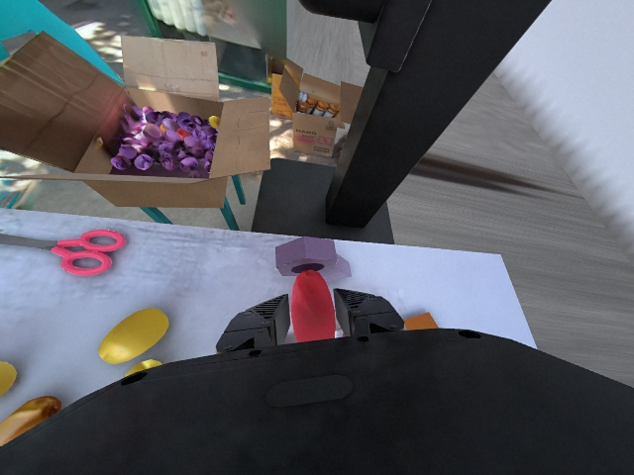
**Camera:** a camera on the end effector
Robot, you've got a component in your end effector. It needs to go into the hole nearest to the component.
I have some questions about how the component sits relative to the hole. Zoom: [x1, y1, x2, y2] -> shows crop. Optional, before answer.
[230, 230, 370, 370]
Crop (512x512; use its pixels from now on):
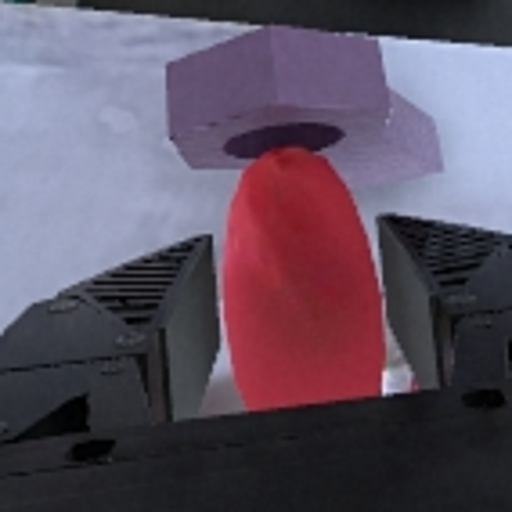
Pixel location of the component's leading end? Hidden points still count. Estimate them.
(284,150)
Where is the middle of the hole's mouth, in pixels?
(283,142)
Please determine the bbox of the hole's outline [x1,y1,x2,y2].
[221, 122, 345, 159]
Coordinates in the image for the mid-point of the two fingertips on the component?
(299,277)
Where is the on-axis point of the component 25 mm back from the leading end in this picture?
(295,246)
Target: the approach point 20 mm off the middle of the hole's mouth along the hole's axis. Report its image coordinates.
(292,215)
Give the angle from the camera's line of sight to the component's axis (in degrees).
75
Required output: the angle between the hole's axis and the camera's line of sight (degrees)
74
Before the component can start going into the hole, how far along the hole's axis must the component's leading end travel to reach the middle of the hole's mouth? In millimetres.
4 mm
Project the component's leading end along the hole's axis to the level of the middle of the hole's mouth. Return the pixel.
(282,136)
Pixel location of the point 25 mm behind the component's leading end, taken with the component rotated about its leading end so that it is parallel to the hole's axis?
(295,246)
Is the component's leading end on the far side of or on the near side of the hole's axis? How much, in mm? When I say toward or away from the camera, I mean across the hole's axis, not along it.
Unclear from this view: somewhere between 16 mm to the near side and 0 mm. A closer look or another angle would help.
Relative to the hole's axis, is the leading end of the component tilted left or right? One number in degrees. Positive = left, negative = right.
0
